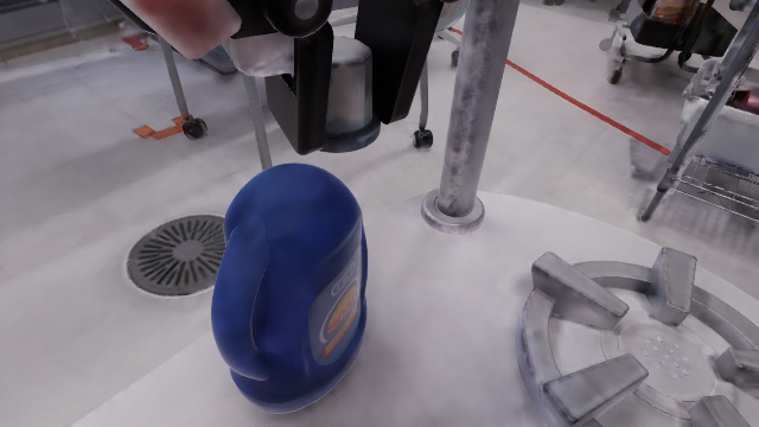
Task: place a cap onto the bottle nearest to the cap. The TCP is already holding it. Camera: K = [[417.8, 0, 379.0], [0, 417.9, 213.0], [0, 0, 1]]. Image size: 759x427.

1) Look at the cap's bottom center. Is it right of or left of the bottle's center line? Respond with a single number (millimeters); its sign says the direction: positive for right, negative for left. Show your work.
Bottom at (336, 128), bottle at (289, 182)
Gap along the axis ≈ 22.8 mm
Pushed straight on, it lands at (337, 190)
Its miss has a component of 47.2 px right
Scale that way ≈ 3.02 px/mm
Offset = 47.2 / 3.02 = 15.6 mm
Answer: 15.6

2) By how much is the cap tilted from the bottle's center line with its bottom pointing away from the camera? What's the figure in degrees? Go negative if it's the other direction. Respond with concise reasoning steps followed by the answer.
If it were straight, the cap would be seen about 61° from end-on
It's seen about 59° from end-on
Its back end leans 61 - 59 = 2° towards the camera, so its bottom points away from the camera
Answer: 2

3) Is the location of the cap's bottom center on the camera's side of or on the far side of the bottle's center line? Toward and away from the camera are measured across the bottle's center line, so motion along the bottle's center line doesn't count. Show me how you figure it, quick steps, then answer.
Bottom at (336, 128), bottle at (289, 182)
Gap along the axis ≈ 22.8 mm
Pushed straight on, it lands at (337, 190)
Its miss has a component of 10.9 px towards the camera
Scale that way ≈ 1.78 px/mm
Offset = 10.9 / 1.78 = 6.1 mm
Answer: camera's side

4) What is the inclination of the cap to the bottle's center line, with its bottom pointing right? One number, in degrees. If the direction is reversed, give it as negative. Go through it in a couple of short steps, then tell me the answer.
Bottom at (336, 128)
20 mm back along its center line: (335, 63)
If it were straight, that would be at (334, 61)
The difference has a component of 0.4 px right
At about 3.77 px/mm, that's 0.4 / 3.77 = 0.1 mm
Its back end leans asin(0.1 / 20) = 0° that way
Answer: 0

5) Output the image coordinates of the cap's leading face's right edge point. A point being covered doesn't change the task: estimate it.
(379, 127)

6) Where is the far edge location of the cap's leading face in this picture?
(332, 107)

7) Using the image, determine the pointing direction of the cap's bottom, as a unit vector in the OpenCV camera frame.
[-0.06, 0.74, 0.68]

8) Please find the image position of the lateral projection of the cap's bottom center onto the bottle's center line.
(282, 120)
